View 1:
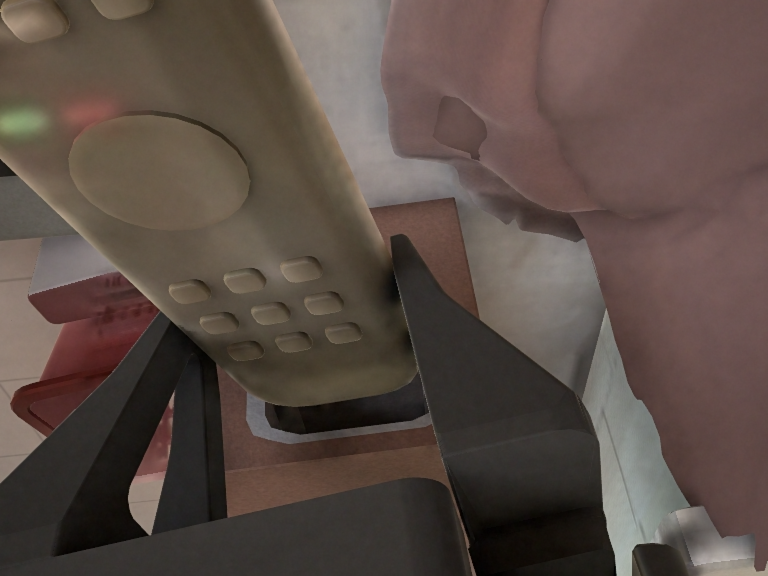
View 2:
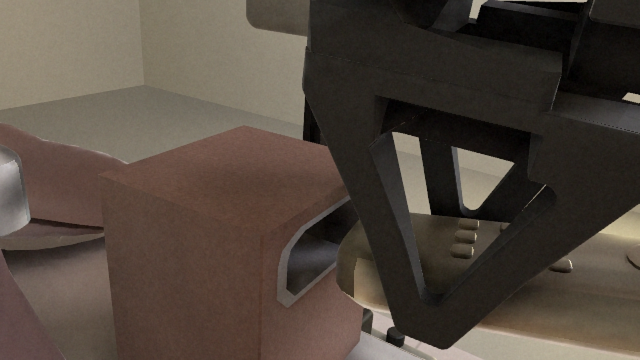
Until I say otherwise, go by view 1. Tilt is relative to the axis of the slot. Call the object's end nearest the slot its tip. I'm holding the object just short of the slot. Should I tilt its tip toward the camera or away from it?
Toward the camera.
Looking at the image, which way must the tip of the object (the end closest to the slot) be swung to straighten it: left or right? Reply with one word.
left
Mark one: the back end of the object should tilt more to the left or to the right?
right
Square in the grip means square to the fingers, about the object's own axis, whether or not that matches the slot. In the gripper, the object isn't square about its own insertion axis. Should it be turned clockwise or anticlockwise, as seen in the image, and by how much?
anticlockwise, 6.7°
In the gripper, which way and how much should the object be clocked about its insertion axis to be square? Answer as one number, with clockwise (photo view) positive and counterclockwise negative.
-6.7°
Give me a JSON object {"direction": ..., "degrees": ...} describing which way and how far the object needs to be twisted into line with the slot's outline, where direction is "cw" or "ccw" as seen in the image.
{"direction": "ccw", "degrees": 3.8}
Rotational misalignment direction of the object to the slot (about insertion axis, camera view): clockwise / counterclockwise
clockwise
